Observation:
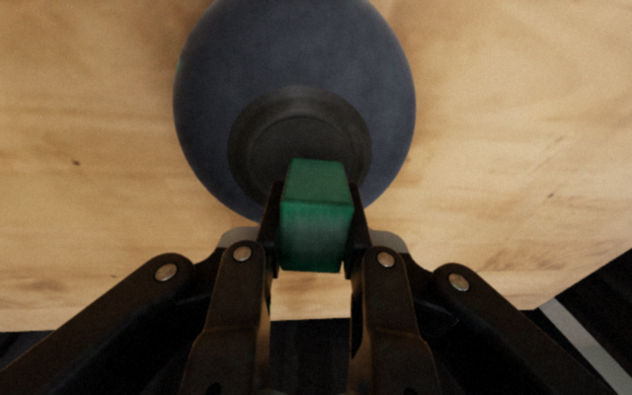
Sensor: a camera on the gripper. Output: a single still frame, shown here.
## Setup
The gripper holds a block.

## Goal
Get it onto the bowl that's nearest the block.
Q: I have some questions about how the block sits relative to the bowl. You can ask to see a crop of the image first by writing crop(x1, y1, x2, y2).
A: crop(230, 30, 490, 290)
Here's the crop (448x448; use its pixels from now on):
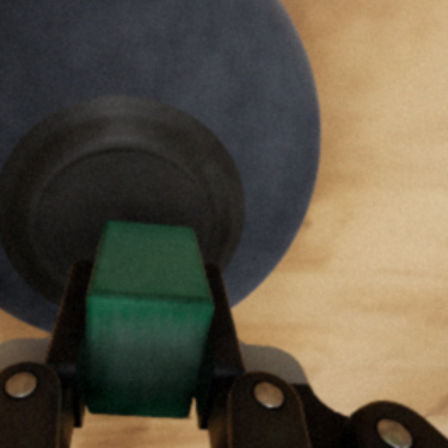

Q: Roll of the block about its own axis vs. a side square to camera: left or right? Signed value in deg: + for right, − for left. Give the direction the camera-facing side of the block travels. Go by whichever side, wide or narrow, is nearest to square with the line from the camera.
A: 4

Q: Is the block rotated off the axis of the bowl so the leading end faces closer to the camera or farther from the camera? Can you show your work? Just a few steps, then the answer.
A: Leading end at x=144, y=275
30 mm back along its center line: x=144, y=340
If it were straight, that would be at x=153, y=348
The difference has a component of 8.3 px closer to the camera
At about 2.83 px/mm, that's 8.3 / 2.83 = 2.9 mm
Its tail end leans asin(2.9 / 30) = 6° that way, so its leading end points farther from the camera
Answer: farther

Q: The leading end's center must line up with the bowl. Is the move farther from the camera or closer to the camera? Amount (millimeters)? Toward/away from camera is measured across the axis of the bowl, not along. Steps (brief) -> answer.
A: Leading end at x=144, y=275, bowl at x=124, y=235
Gap along the axis ≈ 12.1 mm
Pushed straight on, it lands at x=141, y=254
Its miss has a component of 20.7 px farther from the camera
Scale that way ≈ 2.61 px/mm
Offset = 20.7 / 2.61 = 7.9 mm
Answer: closer, 7.9 mm

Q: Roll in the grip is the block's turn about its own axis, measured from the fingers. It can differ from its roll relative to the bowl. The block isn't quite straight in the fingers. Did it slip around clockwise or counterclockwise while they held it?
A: It slipped around clockwise, 2 degrees.

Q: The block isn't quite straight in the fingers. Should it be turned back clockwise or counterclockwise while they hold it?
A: It should be turned back counterclockwise, 2 degrees.

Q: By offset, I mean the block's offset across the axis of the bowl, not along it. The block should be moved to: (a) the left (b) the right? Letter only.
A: a

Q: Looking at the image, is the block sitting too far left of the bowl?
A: No

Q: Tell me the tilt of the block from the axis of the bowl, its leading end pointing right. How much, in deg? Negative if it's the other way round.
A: 4

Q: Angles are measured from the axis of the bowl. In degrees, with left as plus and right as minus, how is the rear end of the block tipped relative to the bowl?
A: +4°

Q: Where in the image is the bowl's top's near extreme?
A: x=111, y=125

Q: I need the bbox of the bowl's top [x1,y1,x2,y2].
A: [15, 126, 226, 311]

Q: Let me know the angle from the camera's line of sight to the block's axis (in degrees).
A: 31 deg

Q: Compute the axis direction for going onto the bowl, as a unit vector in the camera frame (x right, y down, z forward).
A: [-0.08, -0.62, 0.78]

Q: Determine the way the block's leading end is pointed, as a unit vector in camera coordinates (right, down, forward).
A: [-0.01, -0.54, 0.84]

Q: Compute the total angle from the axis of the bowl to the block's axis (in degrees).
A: 7 deg
